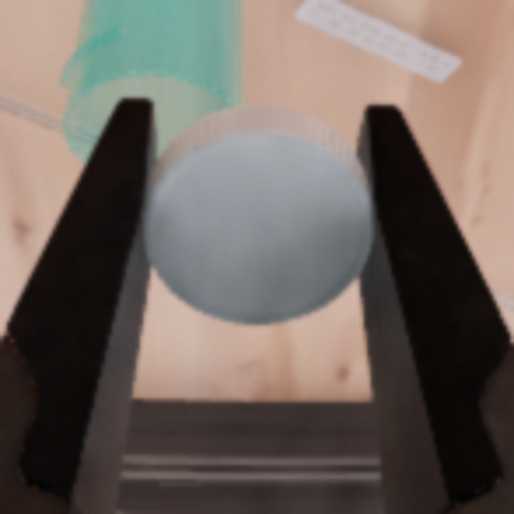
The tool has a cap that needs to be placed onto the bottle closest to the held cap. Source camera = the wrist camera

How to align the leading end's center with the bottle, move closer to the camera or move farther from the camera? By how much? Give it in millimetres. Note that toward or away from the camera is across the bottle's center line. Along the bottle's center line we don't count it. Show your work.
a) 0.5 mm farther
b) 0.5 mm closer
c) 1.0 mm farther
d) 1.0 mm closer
Leading end at (257, 204), bottle at (153, 133)
Gap along the axis ≈ 11.1 mm
Pushed straight on, it lands at (257, 132)
Its miss has a component of 5.3 px closer to the camera
Scale that way ≈ 5.24 px/mm
Offset = 5.3 / 5.24 = 1.0 mm
Answer: c

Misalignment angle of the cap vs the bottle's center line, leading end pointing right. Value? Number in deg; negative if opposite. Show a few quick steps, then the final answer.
Leading end at (257, 204)
10 mm back along its center line: (258, 251)
If it were straight, that would be at (258, 276)
The difference has a component of 1.2 px left
At about 9.05 px/mm, that's 1.2 / 9.05 = 0.1 mm
Its rear end leans asin(0.1 / 10) = 1° that way, so its leading end points right
Answer: 1

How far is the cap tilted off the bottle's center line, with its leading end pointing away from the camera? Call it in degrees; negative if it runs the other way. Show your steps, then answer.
If it were straight, the cap would be seen about 53° from end-on
It's seen about 31° from end-on
Its rear end leans 53 - 31 = 22° closer to the camera, so its leading end points farther from the camera
Answer: 22
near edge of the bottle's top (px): (152, 69)
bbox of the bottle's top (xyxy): [63, 70, 245, 189]
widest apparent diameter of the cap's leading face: 224 px
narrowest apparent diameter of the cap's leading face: 192 px
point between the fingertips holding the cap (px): (257, 123)
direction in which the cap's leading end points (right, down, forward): [-0.02, -0.45, 0.89]
